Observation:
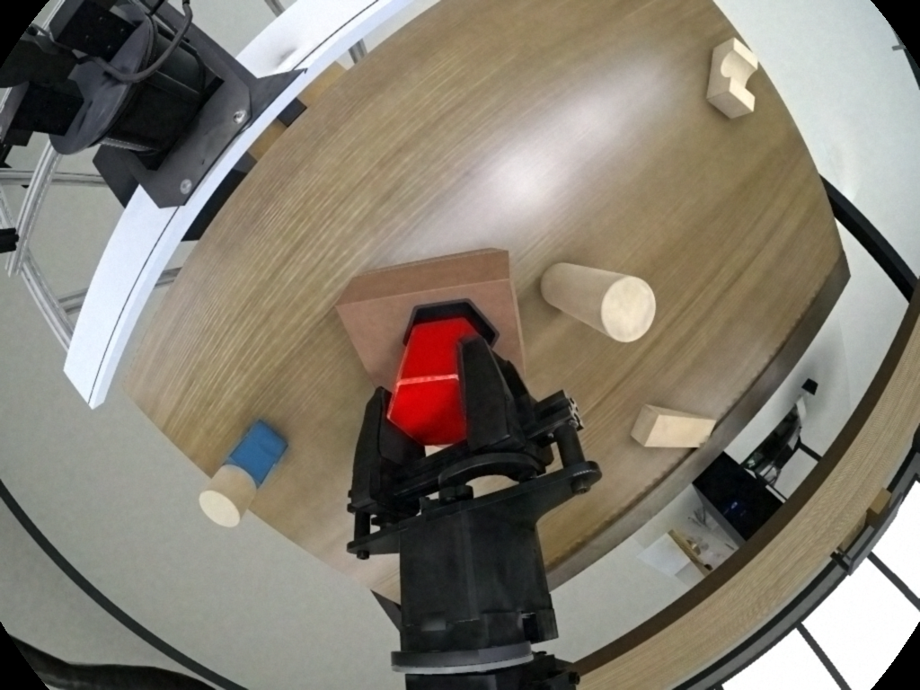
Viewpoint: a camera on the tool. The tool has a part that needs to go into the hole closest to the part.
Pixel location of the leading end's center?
(446, 353)
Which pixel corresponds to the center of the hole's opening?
(450, 338)
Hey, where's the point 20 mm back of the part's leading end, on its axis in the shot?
(442, 381)
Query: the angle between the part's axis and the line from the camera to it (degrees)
37
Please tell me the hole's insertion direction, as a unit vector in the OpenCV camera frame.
[0.10, -0.64, 0.77]
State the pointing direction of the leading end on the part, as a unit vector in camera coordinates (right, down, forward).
[0.07, -0.57, 0.82]
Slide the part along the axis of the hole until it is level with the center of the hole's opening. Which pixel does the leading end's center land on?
(449, 342)
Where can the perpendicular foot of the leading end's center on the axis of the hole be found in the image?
(447, 350)
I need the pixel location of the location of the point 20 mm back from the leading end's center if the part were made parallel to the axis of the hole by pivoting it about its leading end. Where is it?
(441, 384)
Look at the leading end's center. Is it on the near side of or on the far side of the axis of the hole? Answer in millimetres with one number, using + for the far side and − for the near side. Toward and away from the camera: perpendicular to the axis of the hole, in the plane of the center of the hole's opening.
+2
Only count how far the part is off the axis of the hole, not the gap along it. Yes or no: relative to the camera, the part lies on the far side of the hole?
Yes
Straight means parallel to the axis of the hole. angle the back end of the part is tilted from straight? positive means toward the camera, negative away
+5°
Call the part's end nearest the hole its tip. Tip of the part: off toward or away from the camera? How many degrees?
Away, 5°
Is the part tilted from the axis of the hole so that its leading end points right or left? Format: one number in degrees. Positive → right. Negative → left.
-1
